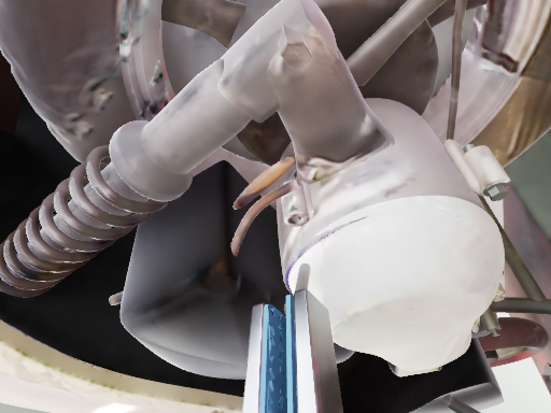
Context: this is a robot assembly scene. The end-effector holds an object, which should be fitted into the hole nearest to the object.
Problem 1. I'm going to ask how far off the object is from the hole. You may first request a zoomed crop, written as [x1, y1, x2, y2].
[220, 200, 360, 340]
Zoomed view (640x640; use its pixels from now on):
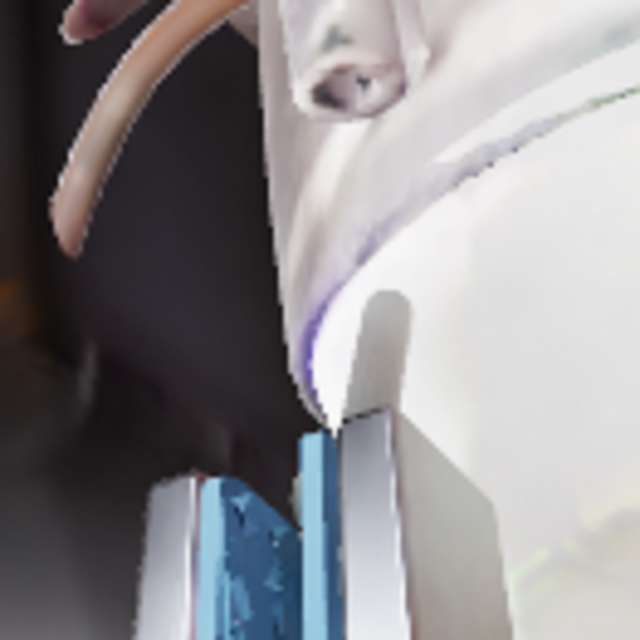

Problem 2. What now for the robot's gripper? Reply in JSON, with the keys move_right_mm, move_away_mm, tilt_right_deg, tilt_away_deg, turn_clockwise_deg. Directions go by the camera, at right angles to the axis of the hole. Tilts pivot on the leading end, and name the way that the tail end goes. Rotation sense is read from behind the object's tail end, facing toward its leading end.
{"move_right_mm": -0.5, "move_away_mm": -0.7, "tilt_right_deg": 10, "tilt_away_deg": 33, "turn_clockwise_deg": 0}
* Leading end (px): (389, 307)
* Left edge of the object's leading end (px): (363, 309)
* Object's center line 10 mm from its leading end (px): (380, 357)
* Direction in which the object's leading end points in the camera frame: [0.18, -0.37, 0.91]
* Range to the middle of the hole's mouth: 19.1 cm
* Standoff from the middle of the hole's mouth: 30 mm
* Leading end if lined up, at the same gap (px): (384, 305)
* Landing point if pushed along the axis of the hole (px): (356, 94)
